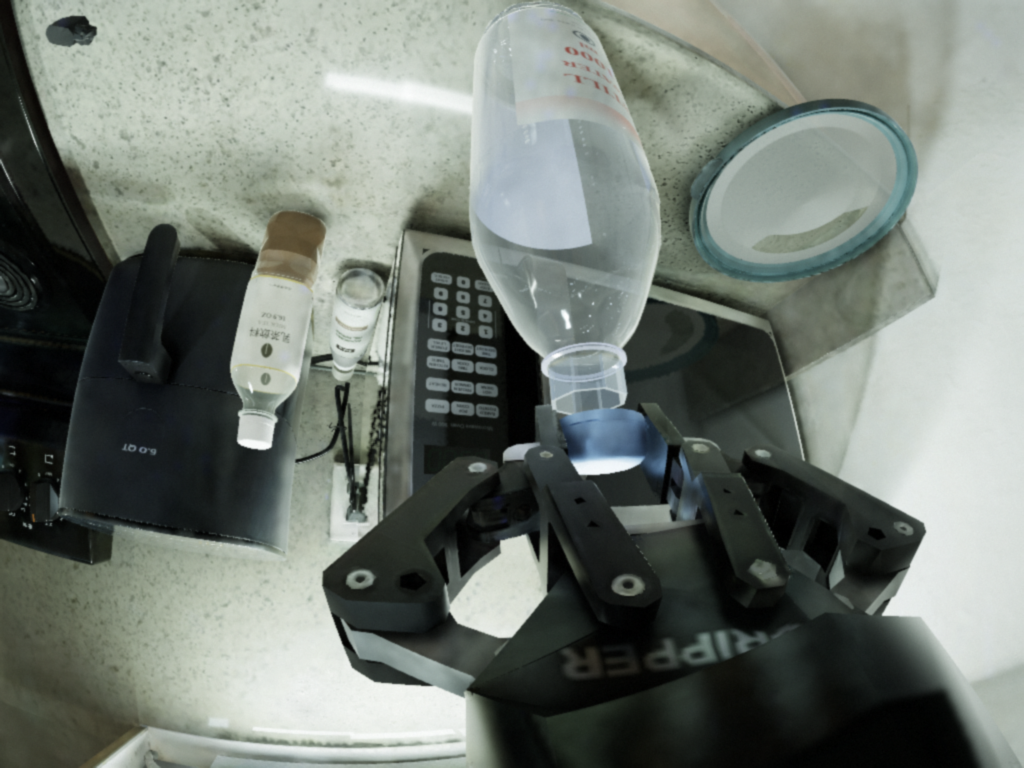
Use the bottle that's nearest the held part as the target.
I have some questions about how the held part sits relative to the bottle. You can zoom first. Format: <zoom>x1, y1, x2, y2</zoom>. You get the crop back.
<zoom>510, 340, 660, 490</zoom>
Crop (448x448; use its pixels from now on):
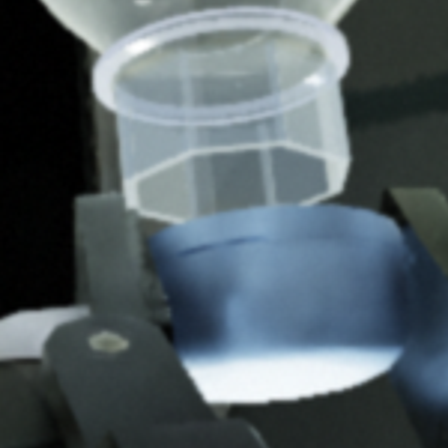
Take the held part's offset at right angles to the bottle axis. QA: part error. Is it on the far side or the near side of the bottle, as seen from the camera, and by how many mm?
Far side, 9.9 mm
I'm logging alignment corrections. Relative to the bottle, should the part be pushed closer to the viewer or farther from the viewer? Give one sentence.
It should be pushed closer to the viewer.
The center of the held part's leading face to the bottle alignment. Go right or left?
Left
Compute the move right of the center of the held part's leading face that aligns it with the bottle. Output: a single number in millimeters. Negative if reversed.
-2.6
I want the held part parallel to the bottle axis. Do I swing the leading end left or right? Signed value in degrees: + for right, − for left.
-1
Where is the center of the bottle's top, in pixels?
[236, 187]
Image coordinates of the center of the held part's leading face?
[265, 247]
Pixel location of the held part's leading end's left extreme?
[129, 259]
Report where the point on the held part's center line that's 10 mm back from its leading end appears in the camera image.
[272, 328]
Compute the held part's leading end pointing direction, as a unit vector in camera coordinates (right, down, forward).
[-0.02, -0.92, 0.39]
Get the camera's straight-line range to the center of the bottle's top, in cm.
15.7 cm
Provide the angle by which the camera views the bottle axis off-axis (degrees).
70
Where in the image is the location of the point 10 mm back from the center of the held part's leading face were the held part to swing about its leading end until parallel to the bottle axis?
[273, 328]
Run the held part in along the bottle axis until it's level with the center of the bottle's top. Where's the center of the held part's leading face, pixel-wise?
[261, 212]
